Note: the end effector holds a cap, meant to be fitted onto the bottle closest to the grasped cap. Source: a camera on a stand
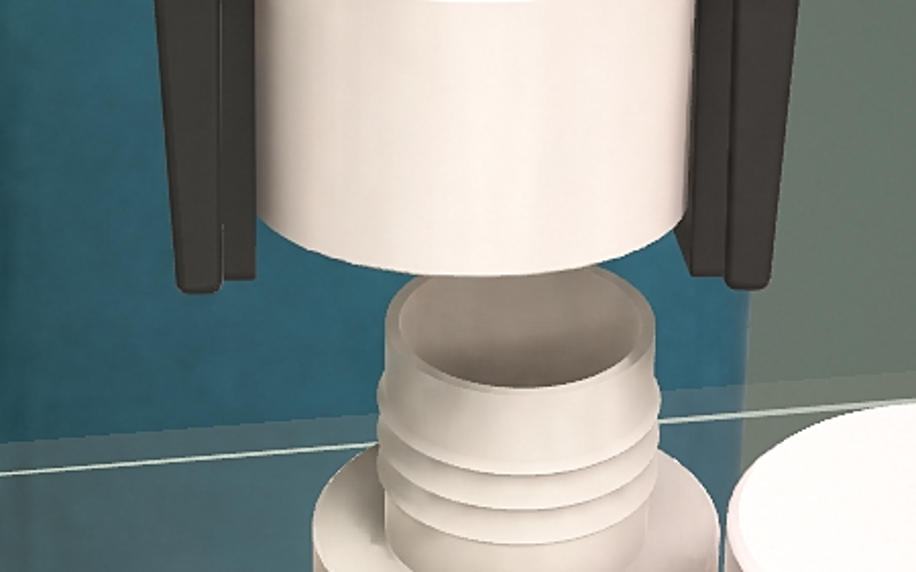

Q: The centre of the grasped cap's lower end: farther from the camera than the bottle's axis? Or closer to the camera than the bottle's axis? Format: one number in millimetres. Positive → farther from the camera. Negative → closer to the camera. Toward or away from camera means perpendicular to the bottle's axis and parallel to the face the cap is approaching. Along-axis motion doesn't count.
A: -11.4
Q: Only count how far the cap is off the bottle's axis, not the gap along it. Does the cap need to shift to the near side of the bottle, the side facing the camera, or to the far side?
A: far
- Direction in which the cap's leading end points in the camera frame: [0.00, 0.91, 0.42]
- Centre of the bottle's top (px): (520, 322)
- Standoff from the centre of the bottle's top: 20.7 mm
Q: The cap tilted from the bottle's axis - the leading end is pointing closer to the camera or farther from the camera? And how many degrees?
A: Closer, 9.3 degrees
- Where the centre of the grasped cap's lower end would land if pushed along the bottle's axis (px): (465, 385)
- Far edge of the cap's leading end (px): (470, 119)
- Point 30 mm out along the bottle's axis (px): (526, 47)
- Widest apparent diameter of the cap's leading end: 438 px
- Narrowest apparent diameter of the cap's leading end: 158 px
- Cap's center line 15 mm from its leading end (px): (470, 41)
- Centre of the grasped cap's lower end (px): (467, 196)
